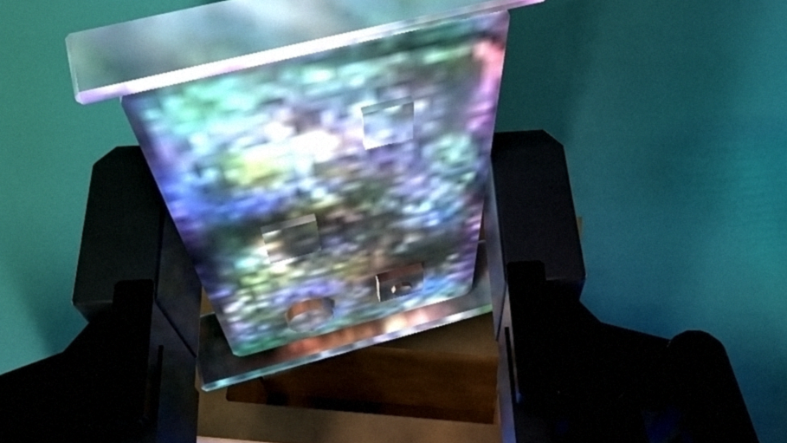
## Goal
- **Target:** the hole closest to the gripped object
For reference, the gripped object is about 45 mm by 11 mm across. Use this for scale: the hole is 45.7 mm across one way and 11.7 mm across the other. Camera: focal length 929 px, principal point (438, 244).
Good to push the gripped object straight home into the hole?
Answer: Not yet. Roll the gripped object 22.6° clockwise, as seen from its back end. Shift the gripped object 0.16 cm toward the viewer. Then slide it straight in.
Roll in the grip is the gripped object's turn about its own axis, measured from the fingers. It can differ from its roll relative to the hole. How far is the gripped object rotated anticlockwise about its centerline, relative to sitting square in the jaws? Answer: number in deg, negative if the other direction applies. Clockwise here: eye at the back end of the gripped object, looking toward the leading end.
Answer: 14.0
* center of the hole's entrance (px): (366, 378)
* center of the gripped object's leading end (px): (351, 314)
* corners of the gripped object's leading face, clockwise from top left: (188, 323), (486, 243), (511, 307), (203, 393)
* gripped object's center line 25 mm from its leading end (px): (340, 230)
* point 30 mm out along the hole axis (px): (352, 310)
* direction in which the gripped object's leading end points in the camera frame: [-0.03, 0.47, 0.88]
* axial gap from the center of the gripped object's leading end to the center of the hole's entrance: 2.46 cm
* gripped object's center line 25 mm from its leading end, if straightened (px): (335, 236)
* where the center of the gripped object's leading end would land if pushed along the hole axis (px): (363, 370)
